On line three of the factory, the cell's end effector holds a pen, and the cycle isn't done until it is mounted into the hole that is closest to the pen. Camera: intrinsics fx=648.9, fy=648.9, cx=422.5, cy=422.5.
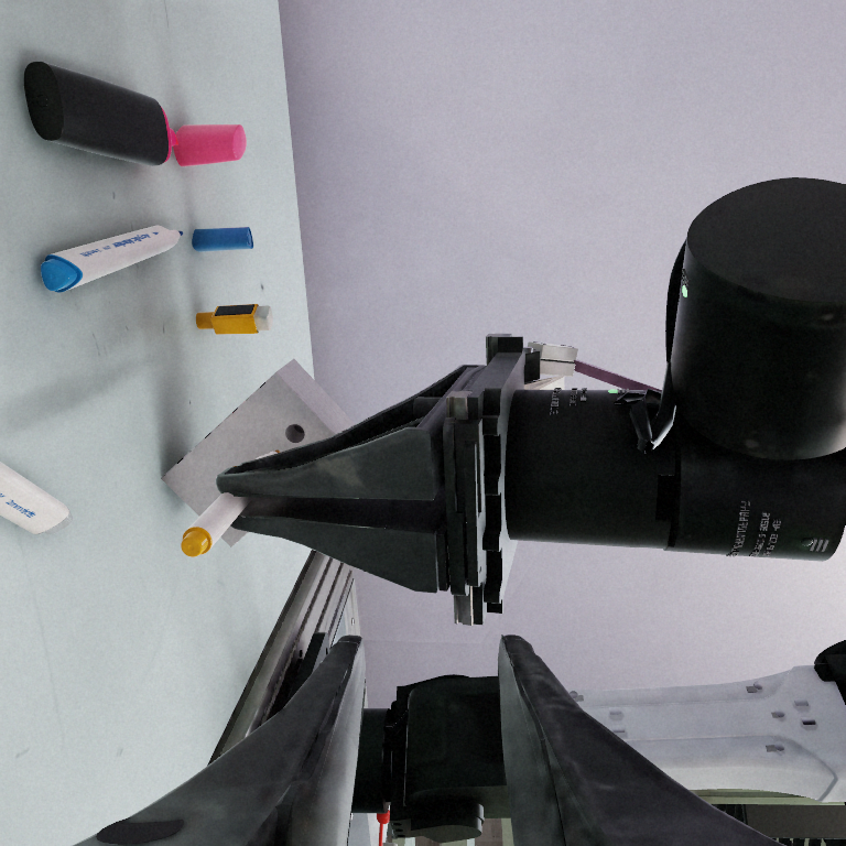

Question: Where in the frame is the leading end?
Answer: x=277, y=451
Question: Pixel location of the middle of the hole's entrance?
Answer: x=295, y=433
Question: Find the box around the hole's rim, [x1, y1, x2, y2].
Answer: [285, 424, 304, 442]
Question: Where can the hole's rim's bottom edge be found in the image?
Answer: x=295, y=443
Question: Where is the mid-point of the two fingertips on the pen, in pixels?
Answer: x=238, y=487
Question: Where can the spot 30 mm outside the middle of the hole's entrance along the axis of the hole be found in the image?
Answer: x=276, y=455
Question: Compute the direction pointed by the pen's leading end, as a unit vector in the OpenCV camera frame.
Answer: [0.08, -0.28, 0.96]
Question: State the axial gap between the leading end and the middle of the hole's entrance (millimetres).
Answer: 19.8 mm
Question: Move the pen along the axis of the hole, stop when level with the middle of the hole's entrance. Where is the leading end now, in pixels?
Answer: x=289, y=437
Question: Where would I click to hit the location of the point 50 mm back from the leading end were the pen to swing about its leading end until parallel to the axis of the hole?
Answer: x=239, y=497
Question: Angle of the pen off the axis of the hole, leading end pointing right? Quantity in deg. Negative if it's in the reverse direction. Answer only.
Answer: +1
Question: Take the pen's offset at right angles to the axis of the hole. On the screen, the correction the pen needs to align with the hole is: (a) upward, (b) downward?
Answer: (a) upward
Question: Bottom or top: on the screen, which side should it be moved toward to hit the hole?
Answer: top
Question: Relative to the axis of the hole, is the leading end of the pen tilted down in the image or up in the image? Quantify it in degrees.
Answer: 0°
